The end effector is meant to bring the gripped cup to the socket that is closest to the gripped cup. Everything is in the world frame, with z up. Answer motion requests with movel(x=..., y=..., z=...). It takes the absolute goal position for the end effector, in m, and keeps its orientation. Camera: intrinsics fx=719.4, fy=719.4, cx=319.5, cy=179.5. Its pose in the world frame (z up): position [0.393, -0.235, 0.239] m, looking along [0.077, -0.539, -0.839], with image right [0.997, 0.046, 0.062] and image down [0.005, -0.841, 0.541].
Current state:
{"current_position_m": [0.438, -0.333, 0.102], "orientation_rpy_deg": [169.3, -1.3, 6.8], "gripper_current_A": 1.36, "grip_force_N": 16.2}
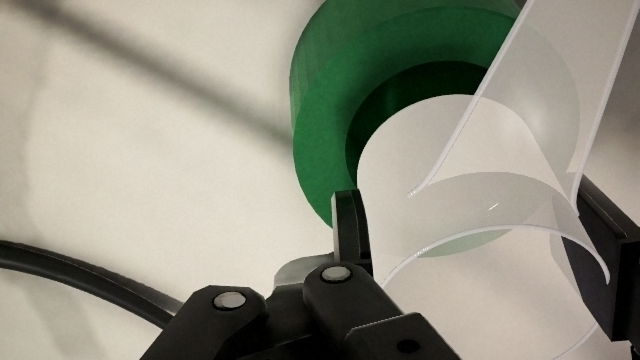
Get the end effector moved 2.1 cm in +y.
movel(x=0.438, y=-0.312, z=0.102)
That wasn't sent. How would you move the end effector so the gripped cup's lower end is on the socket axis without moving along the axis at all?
movel(x=0.437, y=-0.331, z=0.102)
